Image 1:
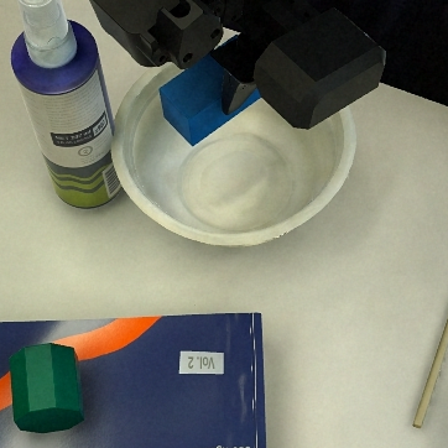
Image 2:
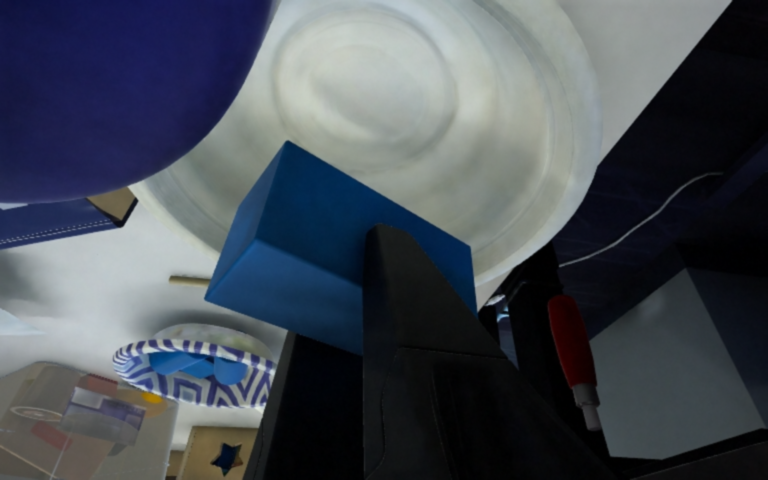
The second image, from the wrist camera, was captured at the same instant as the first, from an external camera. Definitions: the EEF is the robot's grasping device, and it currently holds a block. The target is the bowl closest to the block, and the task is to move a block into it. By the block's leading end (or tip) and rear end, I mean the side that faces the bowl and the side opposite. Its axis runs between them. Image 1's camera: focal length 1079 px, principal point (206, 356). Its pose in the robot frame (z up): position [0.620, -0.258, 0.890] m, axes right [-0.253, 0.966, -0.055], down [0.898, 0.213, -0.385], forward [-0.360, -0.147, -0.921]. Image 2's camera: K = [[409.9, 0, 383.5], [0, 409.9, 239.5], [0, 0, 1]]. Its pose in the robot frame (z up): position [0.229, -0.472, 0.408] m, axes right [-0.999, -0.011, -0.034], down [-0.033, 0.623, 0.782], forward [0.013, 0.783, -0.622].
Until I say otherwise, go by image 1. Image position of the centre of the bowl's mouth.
(232, 136)
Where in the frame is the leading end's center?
(215, 105)
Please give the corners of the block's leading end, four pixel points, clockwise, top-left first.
(163, 117), (238, 64), (268, 93), (192, 147)
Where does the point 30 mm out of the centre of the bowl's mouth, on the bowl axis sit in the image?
(230, 108)
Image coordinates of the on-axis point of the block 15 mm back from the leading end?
(214, 90)
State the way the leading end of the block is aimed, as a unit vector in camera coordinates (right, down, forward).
[0.07, 0.37, 0.92]
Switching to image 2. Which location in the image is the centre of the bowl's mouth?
(352, 191)
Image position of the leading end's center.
(359, 226)
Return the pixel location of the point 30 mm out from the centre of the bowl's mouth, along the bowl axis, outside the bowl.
(344, 263)
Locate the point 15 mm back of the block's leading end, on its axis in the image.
(354, 270)
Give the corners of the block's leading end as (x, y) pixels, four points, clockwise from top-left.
(287, 138), (471, 245), (407, 286), (238, 205)
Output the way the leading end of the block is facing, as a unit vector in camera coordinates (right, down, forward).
[0.05, -0.77, 0.63]
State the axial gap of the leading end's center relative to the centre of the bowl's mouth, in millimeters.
24.6
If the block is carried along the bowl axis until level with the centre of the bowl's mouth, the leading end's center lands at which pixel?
(364, 168)
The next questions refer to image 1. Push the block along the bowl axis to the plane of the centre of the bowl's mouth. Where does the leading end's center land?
(217, 128)
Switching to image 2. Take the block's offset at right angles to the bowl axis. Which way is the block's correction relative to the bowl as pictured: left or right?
Left
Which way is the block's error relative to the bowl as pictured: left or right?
Right
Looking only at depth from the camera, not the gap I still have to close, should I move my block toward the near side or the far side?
Toward the far side.
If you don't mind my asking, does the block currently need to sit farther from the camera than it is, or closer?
farther
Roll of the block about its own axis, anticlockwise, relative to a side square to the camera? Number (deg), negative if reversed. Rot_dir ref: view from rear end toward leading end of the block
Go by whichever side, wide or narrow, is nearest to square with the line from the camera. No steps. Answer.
-30
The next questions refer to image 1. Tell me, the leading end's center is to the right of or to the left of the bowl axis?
left
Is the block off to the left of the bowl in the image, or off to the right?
It's off to the left.
